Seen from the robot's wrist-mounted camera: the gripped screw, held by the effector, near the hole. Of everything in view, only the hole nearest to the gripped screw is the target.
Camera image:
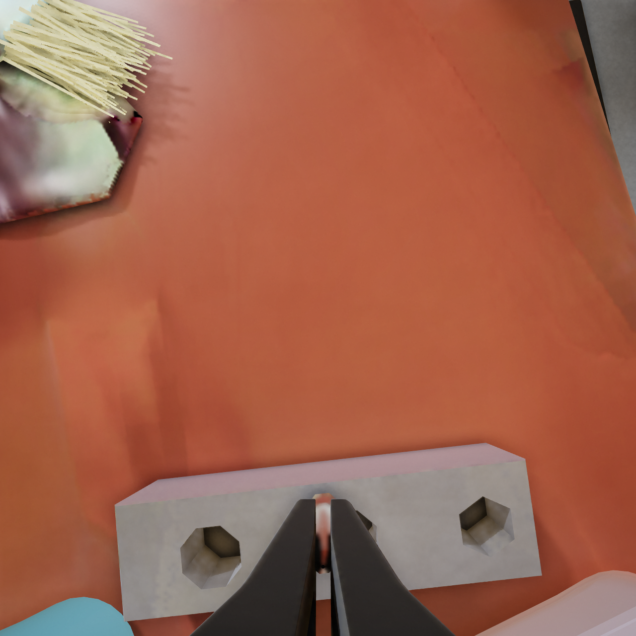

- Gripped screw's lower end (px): (323,509)
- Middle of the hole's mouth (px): (348,542)
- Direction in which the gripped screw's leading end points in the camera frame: [0.01, 0.10, 0.99]
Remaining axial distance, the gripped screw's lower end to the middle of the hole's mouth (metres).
Can't tell exactly when looking along the axis: about 0.000 to 0.005 m. A look from the side would settle it.
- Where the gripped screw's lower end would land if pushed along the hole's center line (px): (324,508)
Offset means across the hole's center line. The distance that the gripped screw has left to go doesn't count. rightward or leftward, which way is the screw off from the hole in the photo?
leftward
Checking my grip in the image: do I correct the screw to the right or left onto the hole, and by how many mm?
Right, 5 mm
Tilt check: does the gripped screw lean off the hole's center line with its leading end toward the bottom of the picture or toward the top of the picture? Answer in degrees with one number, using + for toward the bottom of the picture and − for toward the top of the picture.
0
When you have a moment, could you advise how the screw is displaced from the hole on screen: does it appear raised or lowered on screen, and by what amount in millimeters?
Raised, 7 mm
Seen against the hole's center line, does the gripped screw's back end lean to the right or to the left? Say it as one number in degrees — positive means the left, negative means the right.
0
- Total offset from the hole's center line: 0.009 m
